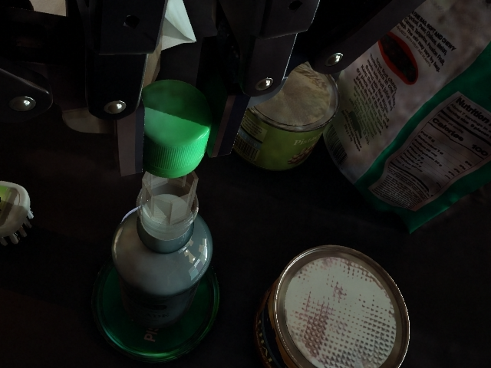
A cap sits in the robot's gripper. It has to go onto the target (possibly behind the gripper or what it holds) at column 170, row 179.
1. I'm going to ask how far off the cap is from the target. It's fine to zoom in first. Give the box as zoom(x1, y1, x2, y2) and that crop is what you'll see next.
zoom(40, 60, 230, 250)
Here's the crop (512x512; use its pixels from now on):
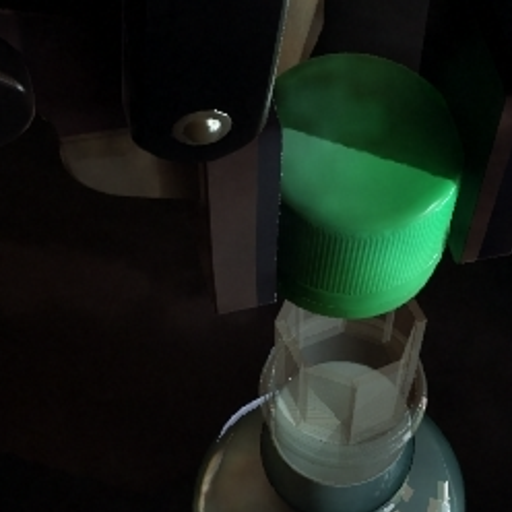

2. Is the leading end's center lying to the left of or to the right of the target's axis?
left

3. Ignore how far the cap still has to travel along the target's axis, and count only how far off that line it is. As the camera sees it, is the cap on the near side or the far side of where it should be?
the far side

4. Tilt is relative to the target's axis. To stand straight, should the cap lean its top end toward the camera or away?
away

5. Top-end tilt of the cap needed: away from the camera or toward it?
The top end needs tilting 4.8° away from the camera.

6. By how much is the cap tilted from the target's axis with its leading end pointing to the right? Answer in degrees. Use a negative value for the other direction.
-1.3
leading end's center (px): (345, 234)
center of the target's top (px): (352, 321)
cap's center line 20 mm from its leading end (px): (356, 149)
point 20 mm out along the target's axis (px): (360, 240)
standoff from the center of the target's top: 12.5 mm
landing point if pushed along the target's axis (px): (341, 284)
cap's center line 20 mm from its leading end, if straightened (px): (354, 137)
